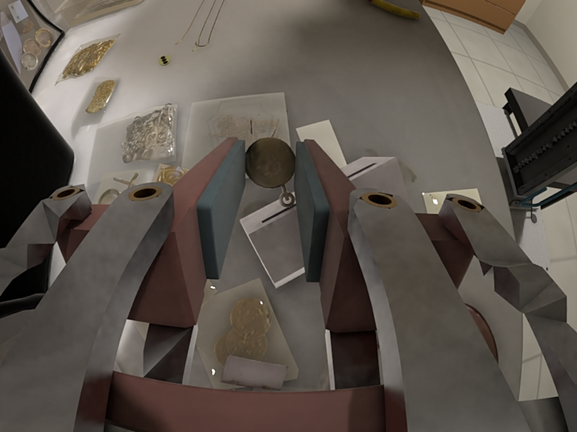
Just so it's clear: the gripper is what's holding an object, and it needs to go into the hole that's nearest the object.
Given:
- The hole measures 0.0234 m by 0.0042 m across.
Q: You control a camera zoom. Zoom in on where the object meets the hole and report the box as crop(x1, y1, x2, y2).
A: crop(230, 110, 360, 240)
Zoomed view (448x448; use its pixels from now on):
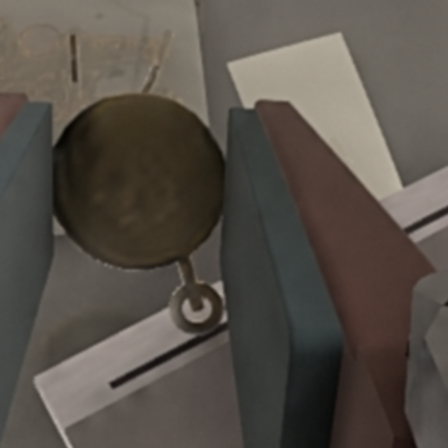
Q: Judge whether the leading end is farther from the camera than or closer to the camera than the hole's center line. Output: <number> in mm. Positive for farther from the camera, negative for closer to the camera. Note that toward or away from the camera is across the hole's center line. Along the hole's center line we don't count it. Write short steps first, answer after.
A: Leading end at (207, 331), hole at (191, 343)
Gap along the axis ≈ 0.5 mm
Pushed straight in, it lands at (209, 335)
Its miss has a component of 0.1 px farther from the camera
Scale that way ≈ 2.2 px/mm
Offset = 0.1 / 2.2 = 0.0 mm
Final answer: 0.0
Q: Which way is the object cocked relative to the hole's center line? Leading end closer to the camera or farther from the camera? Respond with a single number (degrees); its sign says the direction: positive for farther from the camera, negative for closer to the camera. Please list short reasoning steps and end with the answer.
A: If it were straight, the object would be seen about 74° from end-on
It's seen about 66° from end-on
Its tail end leans 74 - 66 = 8° closer to the camera, so its leading end points farther from the camera
Final answer: 8
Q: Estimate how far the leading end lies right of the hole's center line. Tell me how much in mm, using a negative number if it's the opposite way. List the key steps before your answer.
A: Leading end at (207, 331), hole at (191, 343)
Gap along the axis ≈ 0.5 mm
Pushed straight in, it lands at (209, 335)
Its miss has a component of 19.8 px right
Scale that way ≈ 8.07 px/mm
Offset = 19.8 / 8.07 = 2.5 mm
Final answer: 2.5
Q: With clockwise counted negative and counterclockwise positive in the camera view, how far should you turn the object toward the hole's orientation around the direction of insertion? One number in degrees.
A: +20°
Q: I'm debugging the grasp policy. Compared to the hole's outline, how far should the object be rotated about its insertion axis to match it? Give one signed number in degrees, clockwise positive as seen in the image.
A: -20°
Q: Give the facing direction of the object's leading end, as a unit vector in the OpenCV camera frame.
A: [0.39, 0.81, 0.43]
